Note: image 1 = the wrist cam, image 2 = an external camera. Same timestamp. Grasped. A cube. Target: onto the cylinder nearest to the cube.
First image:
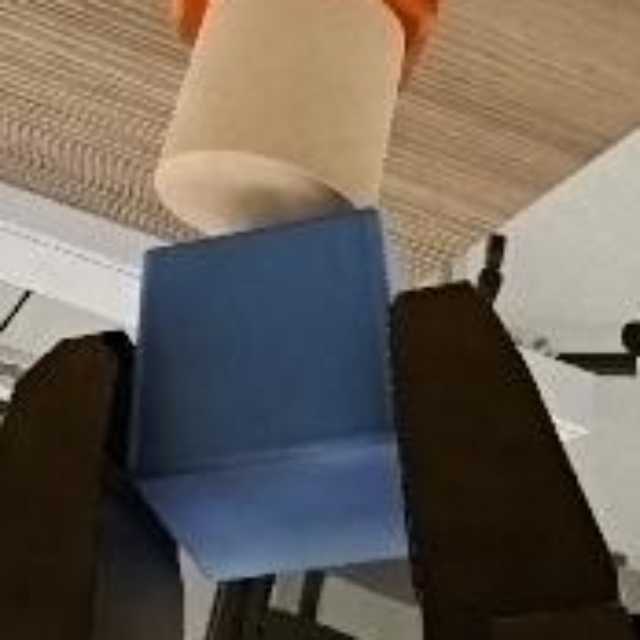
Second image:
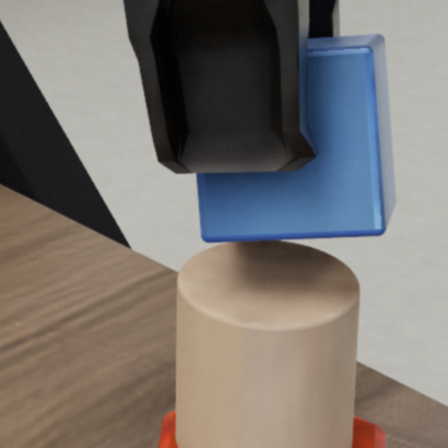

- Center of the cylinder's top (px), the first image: (259, 211)
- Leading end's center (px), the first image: (287, 289)
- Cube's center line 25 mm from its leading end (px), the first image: (295, 483)
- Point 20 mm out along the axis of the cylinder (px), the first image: (220, 362)
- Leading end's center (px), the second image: (302, 225)
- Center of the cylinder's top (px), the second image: (268, 280)
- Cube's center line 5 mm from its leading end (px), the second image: (299, 193)
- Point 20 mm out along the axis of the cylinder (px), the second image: (272, 166)
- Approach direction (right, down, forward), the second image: [0.03, 0.92, 0.39]
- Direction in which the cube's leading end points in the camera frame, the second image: [0.09, 0.99, 0.07]
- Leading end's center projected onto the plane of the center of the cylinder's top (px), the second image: (300, 270)
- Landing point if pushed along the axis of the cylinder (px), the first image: (301, 230)
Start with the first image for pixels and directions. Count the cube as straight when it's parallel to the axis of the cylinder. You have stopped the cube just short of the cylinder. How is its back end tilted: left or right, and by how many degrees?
Right, 12.9°
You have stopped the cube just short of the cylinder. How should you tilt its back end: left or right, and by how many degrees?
Left, 12.9°
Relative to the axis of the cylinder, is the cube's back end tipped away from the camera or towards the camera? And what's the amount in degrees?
Towards, 14.7°
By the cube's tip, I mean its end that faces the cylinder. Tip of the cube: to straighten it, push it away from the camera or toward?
Toward
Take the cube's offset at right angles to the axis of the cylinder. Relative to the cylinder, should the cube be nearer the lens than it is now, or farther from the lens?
Nearer
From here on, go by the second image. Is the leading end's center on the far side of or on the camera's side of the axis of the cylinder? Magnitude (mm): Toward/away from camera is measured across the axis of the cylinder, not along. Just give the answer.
Far side, 4 mm
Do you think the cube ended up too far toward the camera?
No
